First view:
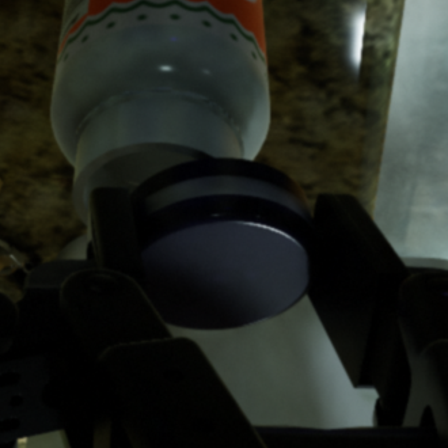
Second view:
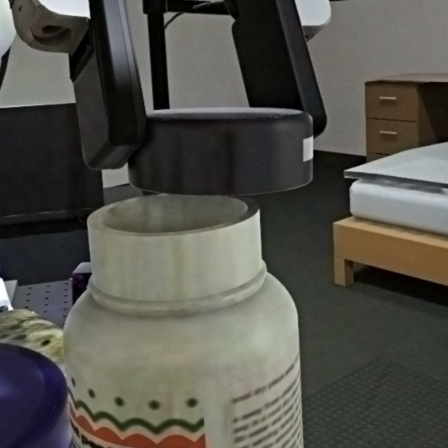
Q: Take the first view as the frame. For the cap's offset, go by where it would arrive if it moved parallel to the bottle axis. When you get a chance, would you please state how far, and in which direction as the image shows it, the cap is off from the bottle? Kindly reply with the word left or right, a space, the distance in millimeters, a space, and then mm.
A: right 12 mm
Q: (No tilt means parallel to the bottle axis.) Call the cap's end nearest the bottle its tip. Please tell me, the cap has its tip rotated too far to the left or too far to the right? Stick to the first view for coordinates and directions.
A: Too far to the left.
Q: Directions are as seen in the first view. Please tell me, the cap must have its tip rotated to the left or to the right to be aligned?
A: To the right.
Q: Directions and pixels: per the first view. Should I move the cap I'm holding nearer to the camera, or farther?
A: I should move it nearer.
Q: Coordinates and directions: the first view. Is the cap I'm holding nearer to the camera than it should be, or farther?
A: It's farther than it should be.
